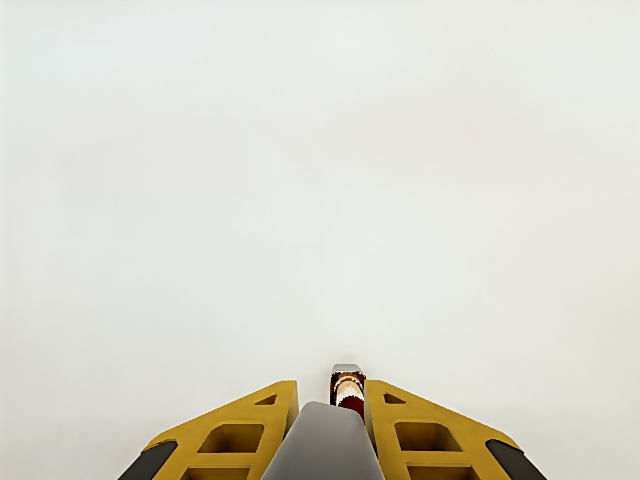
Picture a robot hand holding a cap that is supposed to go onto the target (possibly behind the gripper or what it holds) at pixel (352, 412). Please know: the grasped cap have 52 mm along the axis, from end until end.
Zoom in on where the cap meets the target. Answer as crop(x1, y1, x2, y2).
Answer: crop(260, 360, 380, 480)
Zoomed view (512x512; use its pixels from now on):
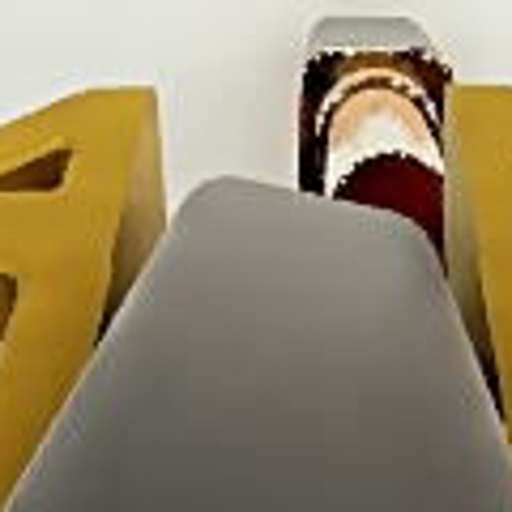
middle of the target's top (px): [394, 225]
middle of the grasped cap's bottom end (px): [290, 344]
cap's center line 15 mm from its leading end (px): [282, 436]
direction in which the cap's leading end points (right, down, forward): [0.05, 0.33, 0.94]
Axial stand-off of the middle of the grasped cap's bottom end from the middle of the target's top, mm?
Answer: Hard to tell when looking along the axis: roughly 15 to 27 mm. A look from the side would help.
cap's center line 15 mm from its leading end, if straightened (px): [278, 448]
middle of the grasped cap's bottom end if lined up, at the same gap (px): [407, 296]
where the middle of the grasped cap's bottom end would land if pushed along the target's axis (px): [299, 263]
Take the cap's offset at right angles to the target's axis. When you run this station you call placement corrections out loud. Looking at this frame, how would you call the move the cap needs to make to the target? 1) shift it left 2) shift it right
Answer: 2
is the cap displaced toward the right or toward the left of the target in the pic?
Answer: toward the left
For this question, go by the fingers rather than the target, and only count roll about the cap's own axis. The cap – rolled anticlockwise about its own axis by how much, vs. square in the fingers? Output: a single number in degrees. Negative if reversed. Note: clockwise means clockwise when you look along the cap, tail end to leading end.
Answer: -11
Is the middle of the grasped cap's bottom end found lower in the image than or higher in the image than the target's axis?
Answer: lower
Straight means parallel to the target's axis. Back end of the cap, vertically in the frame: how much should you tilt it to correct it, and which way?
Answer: 2°, down
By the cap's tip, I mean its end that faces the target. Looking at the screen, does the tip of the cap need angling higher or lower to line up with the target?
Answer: Higher
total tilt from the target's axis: 2 degrees
